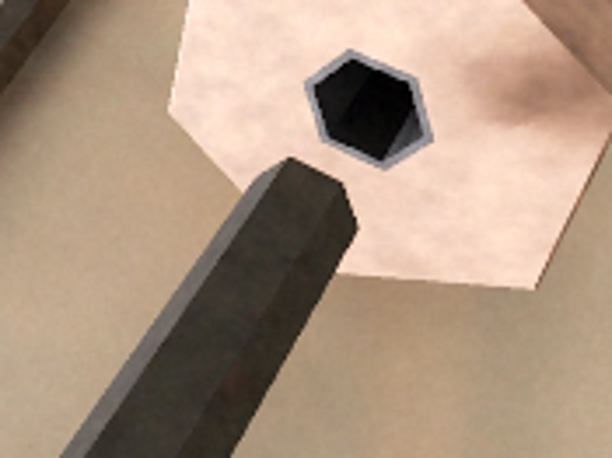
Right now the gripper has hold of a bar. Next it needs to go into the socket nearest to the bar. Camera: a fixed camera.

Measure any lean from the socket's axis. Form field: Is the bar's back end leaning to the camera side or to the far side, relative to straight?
The back end leans 5° to the far side.
